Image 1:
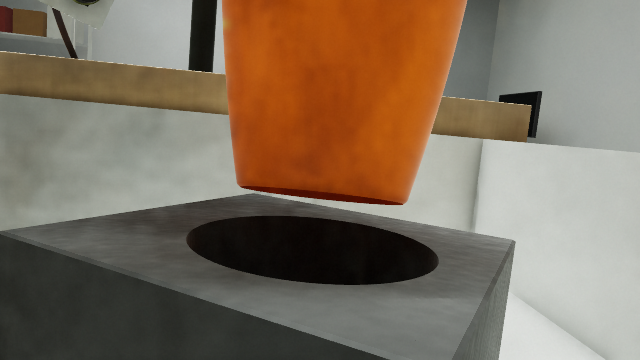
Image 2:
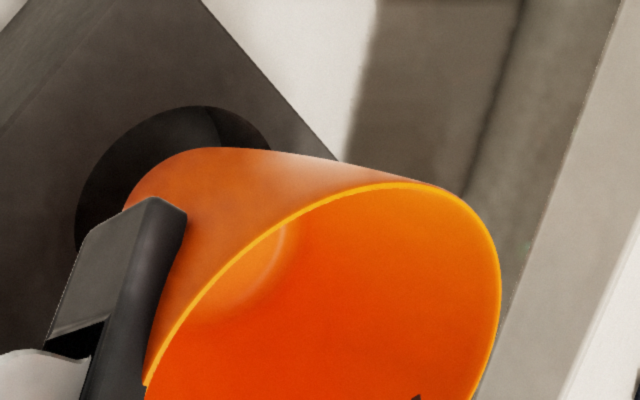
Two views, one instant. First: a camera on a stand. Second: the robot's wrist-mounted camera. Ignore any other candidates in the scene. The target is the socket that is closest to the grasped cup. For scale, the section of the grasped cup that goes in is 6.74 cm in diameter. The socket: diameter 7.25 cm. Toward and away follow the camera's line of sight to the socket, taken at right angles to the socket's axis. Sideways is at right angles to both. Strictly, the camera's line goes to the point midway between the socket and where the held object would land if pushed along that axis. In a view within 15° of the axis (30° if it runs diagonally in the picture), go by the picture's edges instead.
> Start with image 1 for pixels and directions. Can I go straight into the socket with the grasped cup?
No. Tilt the grasped cup's rear end 11 deg closer to the camera, pivoting on its leading end. Move the grasped cup 3.1 mm closer to the camera. Then slide it straight in.

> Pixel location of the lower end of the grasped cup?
(321, 196)

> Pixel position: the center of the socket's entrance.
(313, 241)

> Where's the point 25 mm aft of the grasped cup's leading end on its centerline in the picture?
(330, 114)

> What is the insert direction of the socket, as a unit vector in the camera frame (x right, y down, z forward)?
[-0.09, 0.99, 0.12]

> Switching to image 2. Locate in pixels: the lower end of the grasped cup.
(204, 226)

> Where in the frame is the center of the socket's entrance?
(191, 214)

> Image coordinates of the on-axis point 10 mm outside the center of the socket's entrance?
(206, 226)

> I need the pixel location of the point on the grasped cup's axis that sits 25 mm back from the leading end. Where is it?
(236, 261)

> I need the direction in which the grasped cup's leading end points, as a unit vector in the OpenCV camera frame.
[-0.52, -0.33, 0.79]

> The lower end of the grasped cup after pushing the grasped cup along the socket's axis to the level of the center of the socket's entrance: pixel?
(183, 210)

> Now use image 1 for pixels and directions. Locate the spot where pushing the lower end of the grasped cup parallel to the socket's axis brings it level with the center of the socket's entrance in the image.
(317, 239)
